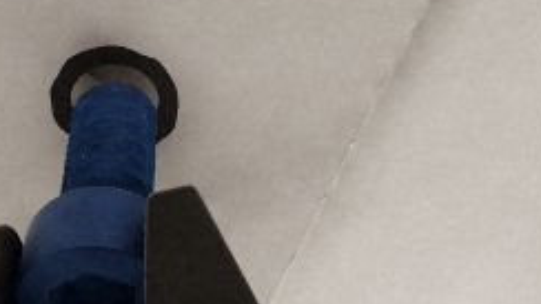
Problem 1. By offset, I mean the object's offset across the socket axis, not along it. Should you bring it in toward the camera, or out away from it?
Out away from it

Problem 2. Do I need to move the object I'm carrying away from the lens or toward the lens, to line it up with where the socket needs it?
I need to move it away from the lens.

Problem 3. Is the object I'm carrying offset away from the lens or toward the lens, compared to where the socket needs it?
It's offset toward the lens.
